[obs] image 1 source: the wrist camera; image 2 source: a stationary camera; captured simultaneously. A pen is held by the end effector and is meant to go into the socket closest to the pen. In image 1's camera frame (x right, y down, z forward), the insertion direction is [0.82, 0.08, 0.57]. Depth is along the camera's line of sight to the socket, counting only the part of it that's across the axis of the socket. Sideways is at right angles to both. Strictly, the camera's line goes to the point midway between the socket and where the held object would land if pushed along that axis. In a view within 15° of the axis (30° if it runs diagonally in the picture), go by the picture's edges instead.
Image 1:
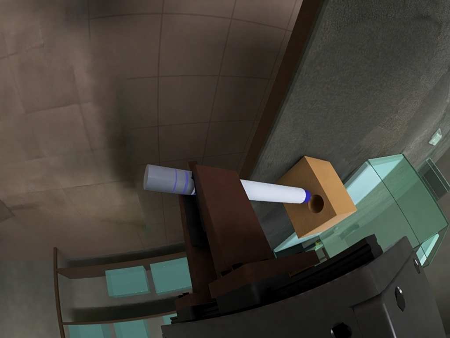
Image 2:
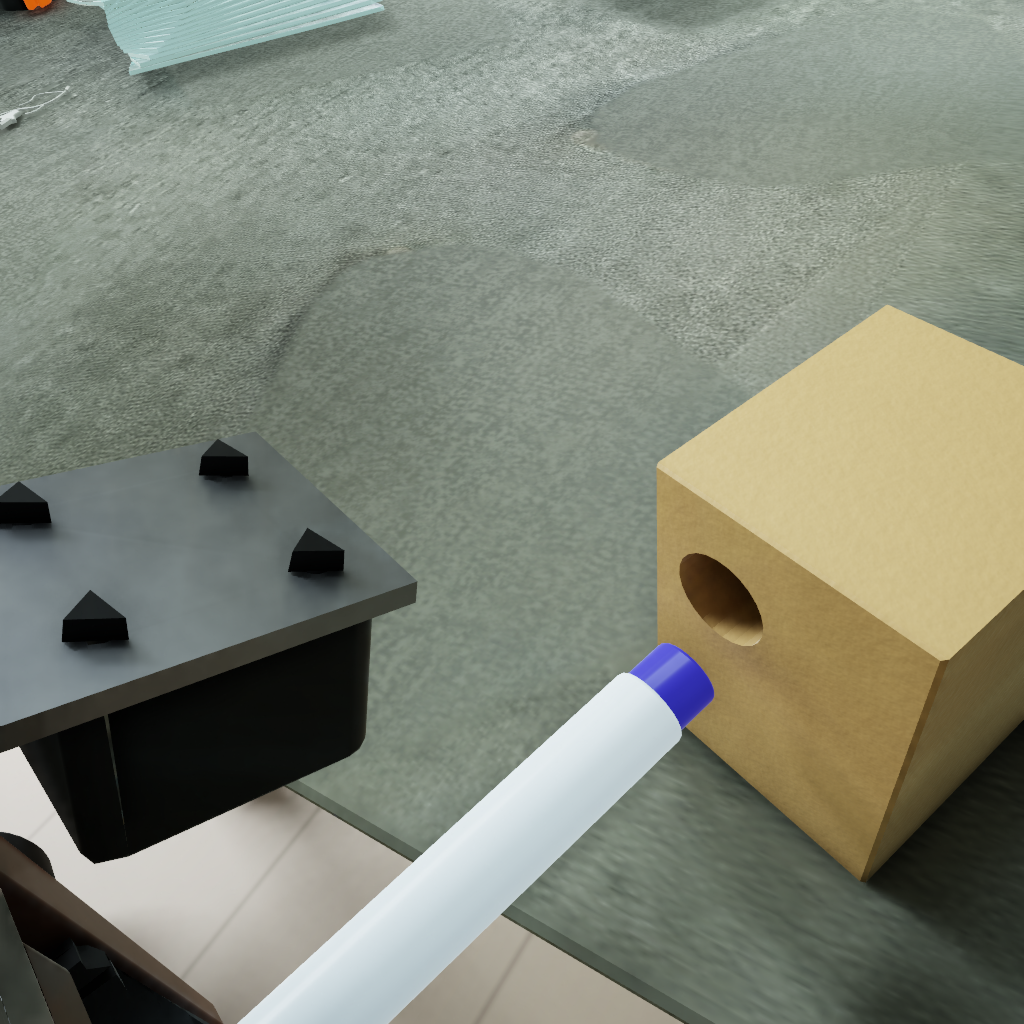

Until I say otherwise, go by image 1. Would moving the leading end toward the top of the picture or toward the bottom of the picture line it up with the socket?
down
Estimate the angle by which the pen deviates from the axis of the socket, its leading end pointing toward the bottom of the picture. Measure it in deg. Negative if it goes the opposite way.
+5
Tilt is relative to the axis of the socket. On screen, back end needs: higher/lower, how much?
Lower, 5°
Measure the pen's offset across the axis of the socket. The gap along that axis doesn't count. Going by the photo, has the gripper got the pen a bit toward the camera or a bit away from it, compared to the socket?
A bit away from the camera, 5.4 mm.
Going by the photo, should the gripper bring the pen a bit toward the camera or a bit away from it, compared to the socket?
A bit toward the camera, 5.4 mm.
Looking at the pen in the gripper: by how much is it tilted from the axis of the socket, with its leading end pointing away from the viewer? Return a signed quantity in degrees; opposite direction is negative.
-4
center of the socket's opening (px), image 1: [315, 203]
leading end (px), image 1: [305, 196]
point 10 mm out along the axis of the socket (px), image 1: [309, 204]
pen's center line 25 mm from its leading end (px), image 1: [286, 194]
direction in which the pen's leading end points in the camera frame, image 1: [0.86, 0.15, 0.50]
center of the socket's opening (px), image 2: [719, 600]
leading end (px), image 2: [687, 670]
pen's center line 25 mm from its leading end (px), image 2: [566, 783]
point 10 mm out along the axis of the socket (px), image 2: [671, 638]
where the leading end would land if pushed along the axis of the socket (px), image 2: [724, 640]
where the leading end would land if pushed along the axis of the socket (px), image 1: [310, 196]
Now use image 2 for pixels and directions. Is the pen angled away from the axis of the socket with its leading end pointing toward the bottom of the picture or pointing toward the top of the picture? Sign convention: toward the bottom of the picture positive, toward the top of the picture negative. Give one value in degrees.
-4
